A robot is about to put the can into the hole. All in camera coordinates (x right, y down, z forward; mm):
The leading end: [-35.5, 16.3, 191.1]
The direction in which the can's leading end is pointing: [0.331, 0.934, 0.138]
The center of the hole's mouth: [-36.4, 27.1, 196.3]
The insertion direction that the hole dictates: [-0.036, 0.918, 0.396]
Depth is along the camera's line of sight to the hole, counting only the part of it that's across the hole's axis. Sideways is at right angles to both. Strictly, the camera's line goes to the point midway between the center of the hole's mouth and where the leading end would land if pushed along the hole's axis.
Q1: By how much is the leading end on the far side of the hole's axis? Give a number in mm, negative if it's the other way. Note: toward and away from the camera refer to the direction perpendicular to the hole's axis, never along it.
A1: -0.6
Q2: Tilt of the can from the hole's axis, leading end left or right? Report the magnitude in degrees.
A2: right, 18 deg
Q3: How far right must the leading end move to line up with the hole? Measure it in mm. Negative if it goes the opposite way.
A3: -0.4
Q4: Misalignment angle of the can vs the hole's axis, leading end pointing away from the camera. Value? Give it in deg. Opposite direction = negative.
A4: -19
